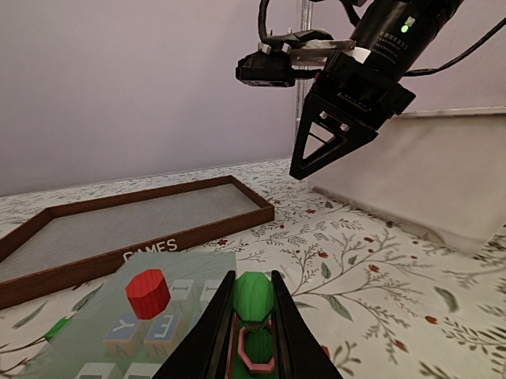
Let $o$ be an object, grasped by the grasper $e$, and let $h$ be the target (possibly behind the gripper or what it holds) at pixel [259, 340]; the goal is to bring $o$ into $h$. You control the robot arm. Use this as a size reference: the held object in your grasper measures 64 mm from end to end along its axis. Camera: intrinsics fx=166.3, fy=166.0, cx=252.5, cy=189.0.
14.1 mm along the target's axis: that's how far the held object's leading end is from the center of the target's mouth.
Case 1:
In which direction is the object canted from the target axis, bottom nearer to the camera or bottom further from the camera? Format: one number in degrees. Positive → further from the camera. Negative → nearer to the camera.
25

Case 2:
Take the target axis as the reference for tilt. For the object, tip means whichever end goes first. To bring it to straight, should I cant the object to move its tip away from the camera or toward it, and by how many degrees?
Tip toward the camera, 25°

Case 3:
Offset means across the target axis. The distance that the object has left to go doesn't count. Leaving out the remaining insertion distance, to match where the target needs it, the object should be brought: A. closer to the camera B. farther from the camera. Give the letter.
A

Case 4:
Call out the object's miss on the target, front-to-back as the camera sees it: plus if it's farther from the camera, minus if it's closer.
+11.1 mm

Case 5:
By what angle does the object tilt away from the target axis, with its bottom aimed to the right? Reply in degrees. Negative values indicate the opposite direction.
0
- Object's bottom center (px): [254, 312]
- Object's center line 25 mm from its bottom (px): [253, 307]
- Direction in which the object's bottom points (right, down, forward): [0.02, 0.69, 0.73]
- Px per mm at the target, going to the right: 1.3
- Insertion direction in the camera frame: [0.04, 0.93, 0.38]
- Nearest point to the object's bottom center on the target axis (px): [259, 329]
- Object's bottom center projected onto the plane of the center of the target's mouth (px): [254, 324]
